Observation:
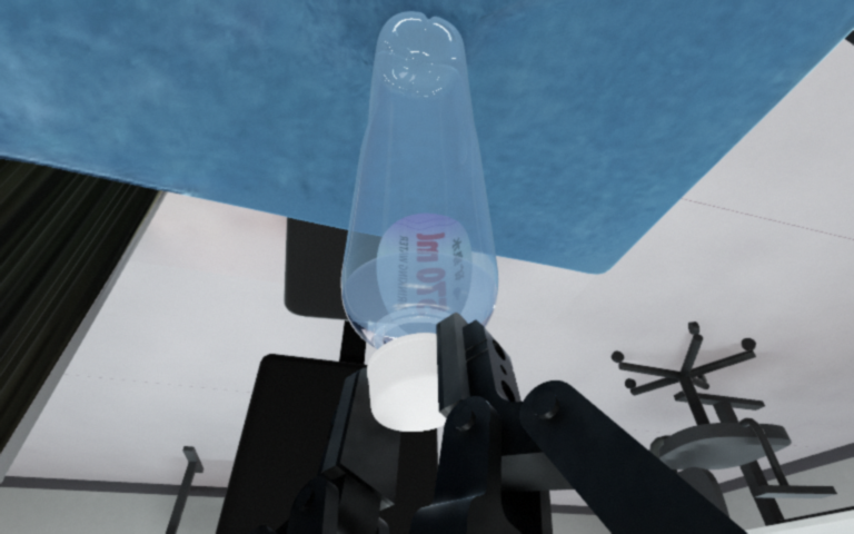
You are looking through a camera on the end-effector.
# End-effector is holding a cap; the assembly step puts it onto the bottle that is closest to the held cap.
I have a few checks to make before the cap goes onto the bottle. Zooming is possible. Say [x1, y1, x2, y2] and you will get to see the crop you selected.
[340, 260, 550, 470]
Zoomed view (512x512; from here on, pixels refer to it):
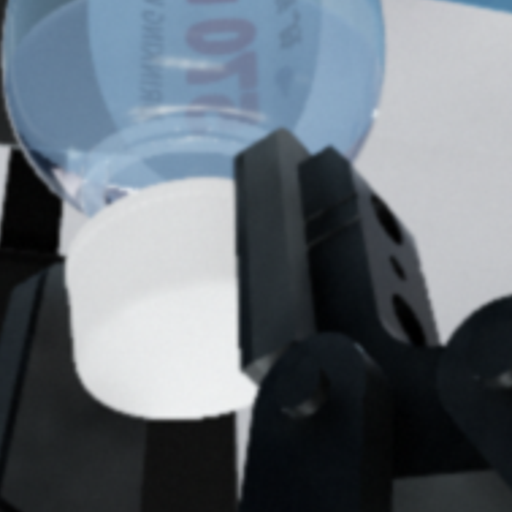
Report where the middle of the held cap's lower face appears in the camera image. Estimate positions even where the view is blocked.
(186, 257)
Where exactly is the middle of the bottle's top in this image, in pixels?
(192, 201)
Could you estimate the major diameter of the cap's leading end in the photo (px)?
240
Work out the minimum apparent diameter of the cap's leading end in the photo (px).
145
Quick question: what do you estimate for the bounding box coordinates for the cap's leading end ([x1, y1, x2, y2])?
[65, 177, 302, 326]
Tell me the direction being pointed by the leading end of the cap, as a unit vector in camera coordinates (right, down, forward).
[-0.16, -0.65, 0.75]
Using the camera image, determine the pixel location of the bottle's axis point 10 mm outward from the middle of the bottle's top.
(192, 267)
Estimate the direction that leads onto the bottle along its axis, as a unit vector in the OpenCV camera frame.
[-0.01, -0.77, 0.63]
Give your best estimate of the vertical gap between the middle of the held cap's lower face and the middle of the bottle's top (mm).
9.3
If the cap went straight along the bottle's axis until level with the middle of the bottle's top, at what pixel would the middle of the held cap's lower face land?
(186, 195)
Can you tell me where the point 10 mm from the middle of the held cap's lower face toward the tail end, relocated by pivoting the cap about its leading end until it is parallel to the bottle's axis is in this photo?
(185, 329)
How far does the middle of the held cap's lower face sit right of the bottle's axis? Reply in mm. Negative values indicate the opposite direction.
-0.8
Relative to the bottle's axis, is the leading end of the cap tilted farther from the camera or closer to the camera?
farther
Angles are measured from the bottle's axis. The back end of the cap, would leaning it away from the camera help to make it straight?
Yes
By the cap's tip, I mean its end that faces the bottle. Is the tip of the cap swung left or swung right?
It's swung left.
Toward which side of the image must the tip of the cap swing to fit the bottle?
Right
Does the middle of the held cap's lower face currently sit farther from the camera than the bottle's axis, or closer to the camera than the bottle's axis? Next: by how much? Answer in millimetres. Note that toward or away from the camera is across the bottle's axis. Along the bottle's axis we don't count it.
1.7 mm closer
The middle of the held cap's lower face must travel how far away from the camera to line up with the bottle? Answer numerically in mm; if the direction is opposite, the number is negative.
1.7
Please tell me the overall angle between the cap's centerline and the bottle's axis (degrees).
13
